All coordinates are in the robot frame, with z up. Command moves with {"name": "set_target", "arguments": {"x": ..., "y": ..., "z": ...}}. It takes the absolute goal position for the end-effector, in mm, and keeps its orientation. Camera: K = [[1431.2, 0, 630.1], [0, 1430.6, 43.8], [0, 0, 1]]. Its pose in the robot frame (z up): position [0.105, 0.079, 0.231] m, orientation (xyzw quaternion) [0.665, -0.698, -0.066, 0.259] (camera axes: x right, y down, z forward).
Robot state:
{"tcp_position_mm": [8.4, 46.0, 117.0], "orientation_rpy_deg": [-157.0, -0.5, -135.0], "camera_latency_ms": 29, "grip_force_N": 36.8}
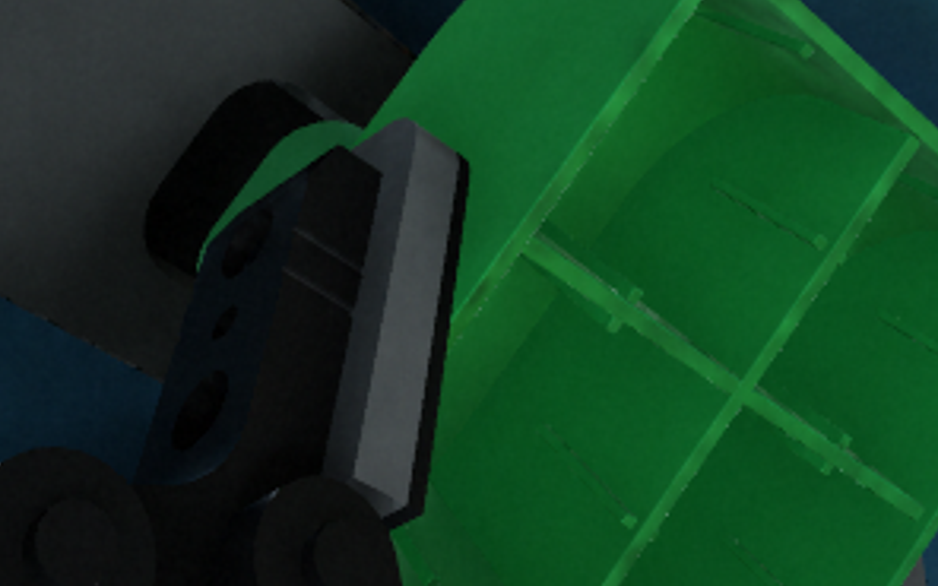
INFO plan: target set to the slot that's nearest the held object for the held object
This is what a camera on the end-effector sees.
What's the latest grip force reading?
36.8 N

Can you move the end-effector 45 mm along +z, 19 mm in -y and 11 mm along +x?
{"name": "set_target", "arguments": {"x": 19.4, "y": 27.0, "z": 162.0}}

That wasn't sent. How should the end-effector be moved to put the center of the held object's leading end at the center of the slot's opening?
{"name": "set_target", "arguments": {"x": 4.4, "y": 53.3, "z": 98.7}}
